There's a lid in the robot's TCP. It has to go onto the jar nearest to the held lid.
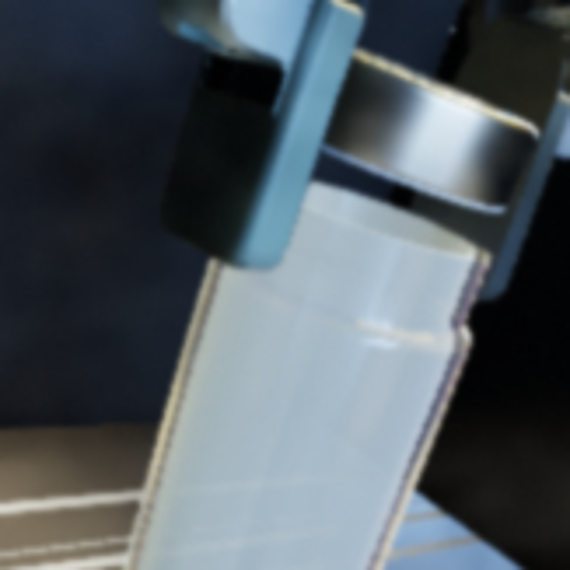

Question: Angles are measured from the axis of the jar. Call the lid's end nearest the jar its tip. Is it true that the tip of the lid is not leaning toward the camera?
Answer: Yes

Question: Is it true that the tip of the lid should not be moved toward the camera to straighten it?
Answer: No

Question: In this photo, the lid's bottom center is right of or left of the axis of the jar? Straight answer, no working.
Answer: left

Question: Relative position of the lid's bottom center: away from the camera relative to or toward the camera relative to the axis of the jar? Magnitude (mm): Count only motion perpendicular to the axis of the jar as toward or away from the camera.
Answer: Can't tell exactly from this view: probably between 8.0 mm toward and 4.0 mm away. I'd look again from closer, or from another side.

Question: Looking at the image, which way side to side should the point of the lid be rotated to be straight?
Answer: Right

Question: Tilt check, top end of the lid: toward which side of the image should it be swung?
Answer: Left
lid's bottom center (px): [371, 152]
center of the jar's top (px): [347, 283]
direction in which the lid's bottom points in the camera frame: [-0.39, 0.82, 0.41]
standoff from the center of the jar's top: 21.3 mm
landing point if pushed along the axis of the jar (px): [327, 277]
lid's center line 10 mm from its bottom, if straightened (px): [394, 92]
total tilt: 4°
